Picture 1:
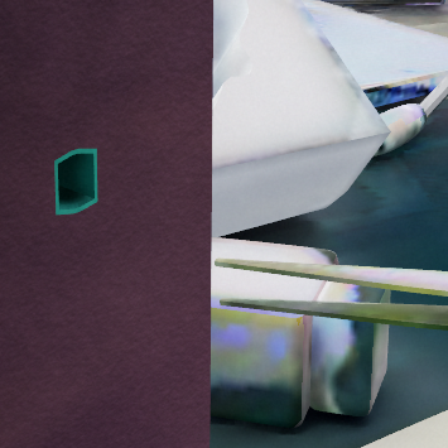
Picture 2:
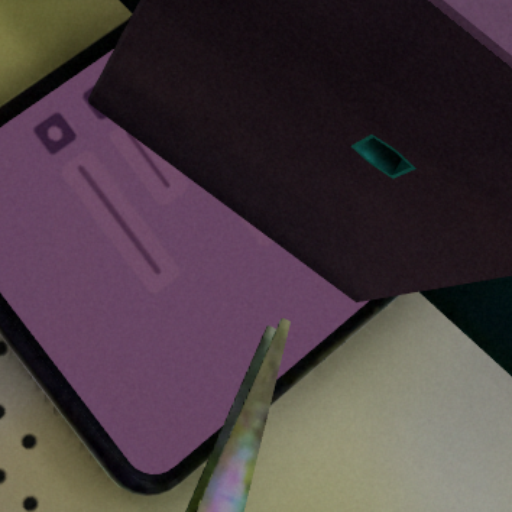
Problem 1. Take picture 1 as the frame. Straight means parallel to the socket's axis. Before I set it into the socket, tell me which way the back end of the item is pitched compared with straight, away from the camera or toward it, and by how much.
Away from the camera by 6°

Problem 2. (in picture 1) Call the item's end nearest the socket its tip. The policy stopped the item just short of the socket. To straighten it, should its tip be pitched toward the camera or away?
Its tip should be pitched away from the camera.

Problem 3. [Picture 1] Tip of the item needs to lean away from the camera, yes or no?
Yes

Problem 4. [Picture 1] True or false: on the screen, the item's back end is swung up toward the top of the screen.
True

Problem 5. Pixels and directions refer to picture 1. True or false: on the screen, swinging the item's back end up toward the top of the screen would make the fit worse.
True

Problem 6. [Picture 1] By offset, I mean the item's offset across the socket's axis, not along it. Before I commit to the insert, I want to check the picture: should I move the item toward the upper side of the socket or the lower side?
Move it toward the upper side in the picture.

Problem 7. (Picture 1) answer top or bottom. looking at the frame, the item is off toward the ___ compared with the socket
bottom

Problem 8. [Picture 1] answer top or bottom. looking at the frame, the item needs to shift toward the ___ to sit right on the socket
top

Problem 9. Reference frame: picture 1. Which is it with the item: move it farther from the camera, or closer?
Move it closer to the camera, 6.1 mm.
